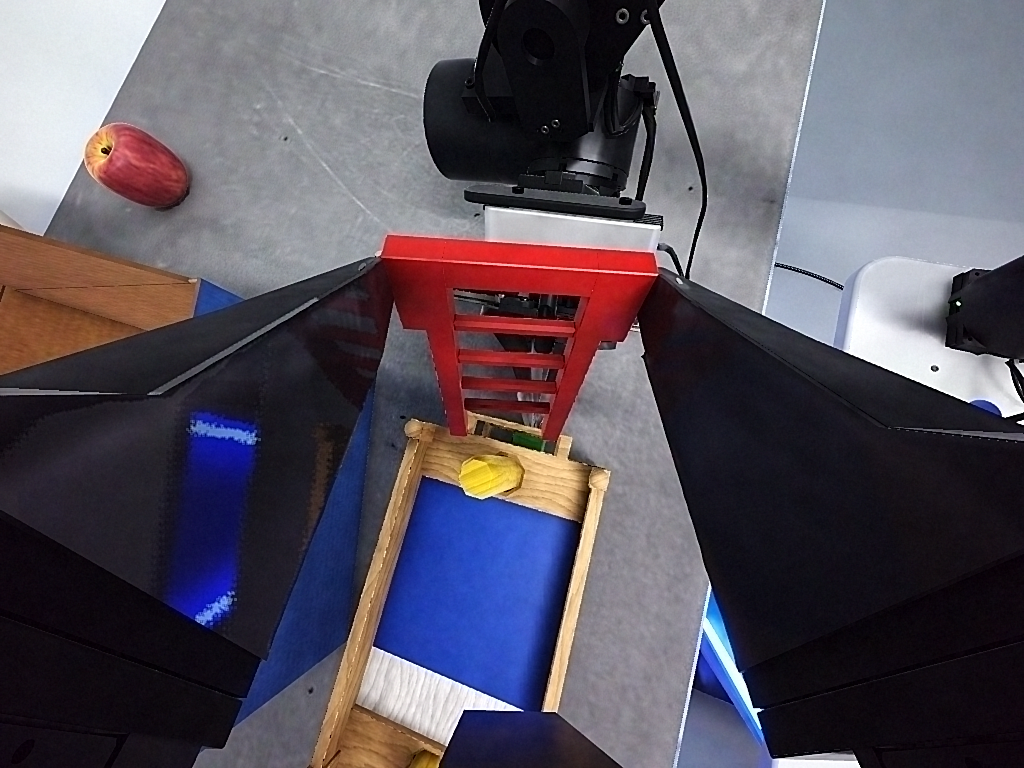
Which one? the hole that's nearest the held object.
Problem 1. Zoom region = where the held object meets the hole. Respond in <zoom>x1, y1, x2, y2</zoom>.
<zoom>220, 60, 760, 600</zoom>
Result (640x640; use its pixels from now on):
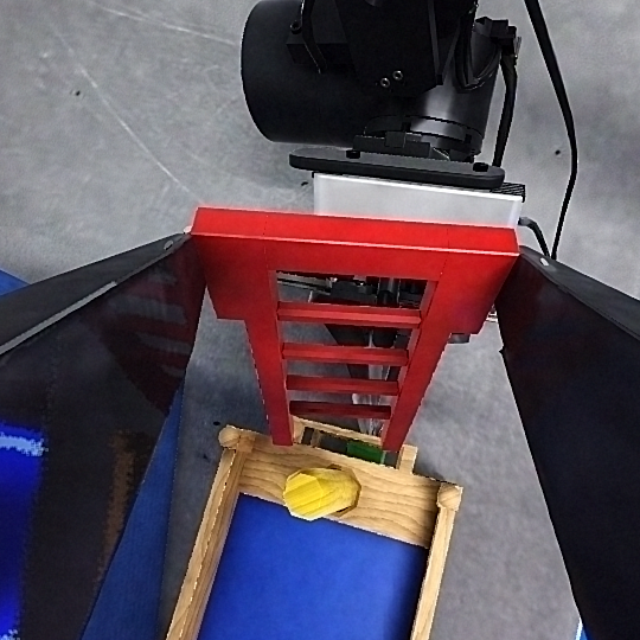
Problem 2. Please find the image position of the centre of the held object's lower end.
(336, 444)
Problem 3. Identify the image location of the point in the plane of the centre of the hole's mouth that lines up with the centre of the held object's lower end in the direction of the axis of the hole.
(353, 450)
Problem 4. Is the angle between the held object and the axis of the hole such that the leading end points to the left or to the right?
left
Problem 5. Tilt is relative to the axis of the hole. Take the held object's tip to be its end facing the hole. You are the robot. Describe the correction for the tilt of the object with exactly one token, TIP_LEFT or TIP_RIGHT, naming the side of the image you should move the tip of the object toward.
TIP_RIGHT
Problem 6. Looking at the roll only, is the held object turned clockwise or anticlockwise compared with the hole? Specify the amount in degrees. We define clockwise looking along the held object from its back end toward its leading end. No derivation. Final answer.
anticlockwise, 14°
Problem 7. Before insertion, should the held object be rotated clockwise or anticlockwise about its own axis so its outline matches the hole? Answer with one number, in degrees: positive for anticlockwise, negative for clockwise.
-14
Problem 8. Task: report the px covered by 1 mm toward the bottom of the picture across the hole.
2.2
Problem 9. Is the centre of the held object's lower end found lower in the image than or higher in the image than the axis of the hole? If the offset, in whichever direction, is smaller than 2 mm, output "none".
lower
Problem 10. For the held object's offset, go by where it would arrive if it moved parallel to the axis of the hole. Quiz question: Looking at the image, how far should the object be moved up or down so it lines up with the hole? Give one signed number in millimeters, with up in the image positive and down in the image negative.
+2 mm
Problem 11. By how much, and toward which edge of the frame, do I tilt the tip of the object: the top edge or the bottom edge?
18° toward the top edge
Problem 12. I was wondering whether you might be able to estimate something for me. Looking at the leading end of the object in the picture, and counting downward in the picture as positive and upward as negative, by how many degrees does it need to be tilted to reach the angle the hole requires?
-18°
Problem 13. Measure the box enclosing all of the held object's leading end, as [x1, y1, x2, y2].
[277, 435, 395, 453]
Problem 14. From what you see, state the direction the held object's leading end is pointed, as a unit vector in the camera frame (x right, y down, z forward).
[-0.05, 0.50, 0.87]
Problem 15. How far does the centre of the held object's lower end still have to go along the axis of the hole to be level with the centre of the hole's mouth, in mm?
Unclear when looking along the axis: probably 27 to 49 mm. A look from the side would help.
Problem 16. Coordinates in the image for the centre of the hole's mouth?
(347, 445)
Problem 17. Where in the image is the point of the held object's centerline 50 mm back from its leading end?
(343, 376)
